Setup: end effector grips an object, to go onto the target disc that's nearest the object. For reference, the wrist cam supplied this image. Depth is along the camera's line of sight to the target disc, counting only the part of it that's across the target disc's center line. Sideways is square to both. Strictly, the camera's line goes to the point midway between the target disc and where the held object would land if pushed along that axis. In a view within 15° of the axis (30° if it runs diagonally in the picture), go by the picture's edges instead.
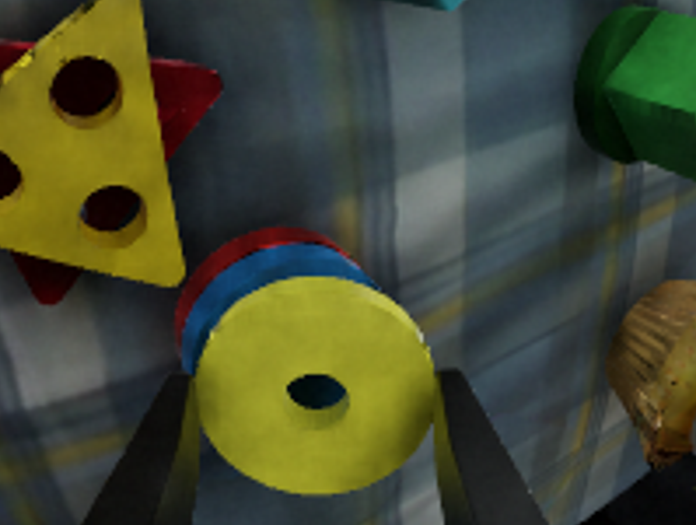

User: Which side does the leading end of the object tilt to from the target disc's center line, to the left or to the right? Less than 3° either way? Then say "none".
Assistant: right
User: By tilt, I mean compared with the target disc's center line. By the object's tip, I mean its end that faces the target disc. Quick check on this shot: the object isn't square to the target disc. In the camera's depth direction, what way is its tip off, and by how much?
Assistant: Away from the camera, 21°
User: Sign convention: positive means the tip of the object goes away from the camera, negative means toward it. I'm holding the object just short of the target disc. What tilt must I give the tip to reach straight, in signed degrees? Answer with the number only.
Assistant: -21
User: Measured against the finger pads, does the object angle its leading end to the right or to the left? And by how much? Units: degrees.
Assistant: 0°
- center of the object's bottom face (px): [316, 382]
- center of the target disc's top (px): [295, 355]
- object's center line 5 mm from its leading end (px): [315, 395]
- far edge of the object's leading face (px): [364, 464]
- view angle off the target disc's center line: 41°
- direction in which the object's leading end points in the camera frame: [0.03, -0.11, 0.99]
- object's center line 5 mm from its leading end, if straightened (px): [327, 396]
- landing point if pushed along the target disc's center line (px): [294, 352]
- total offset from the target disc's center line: 1 mm
